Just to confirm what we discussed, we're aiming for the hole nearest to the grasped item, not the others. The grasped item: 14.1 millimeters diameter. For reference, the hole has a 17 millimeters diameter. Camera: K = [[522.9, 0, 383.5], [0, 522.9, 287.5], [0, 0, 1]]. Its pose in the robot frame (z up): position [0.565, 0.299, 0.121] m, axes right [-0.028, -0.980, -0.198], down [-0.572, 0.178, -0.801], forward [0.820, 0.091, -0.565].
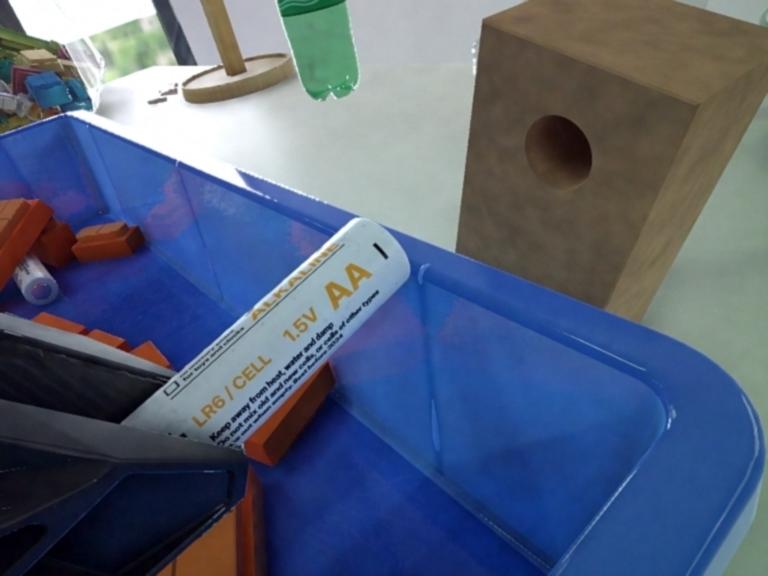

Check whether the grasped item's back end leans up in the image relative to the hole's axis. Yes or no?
no

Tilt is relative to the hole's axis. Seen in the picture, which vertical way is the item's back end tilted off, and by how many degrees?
Down, 11°

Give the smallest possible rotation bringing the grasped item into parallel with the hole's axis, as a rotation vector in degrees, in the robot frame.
[8, 6, -5]

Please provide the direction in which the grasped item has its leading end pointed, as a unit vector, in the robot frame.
[0.66, -0.73, 0.18]

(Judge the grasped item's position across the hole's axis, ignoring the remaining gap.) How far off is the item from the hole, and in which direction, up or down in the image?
2 mm up

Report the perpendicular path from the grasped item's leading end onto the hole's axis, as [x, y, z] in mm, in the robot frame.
[-0.6, -0.5, -2.0]

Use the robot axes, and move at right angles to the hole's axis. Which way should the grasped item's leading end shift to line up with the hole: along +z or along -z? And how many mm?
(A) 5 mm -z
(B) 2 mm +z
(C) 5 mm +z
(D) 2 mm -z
D

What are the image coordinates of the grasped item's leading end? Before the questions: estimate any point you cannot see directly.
(382, 247)

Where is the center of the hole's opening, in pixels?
(556, 153)

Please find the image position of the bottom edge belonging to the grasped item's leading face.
(408, 277)

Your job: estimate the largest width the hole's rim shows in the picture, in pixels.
79

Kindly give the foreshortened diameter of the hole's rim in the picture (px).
63

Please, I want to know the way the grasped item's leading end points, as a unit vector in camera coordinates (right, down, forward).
[0.66, -0.65, 0.38]

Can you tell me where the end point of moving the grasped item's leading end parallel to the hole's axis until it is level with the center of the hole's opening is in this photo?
(553, 144)
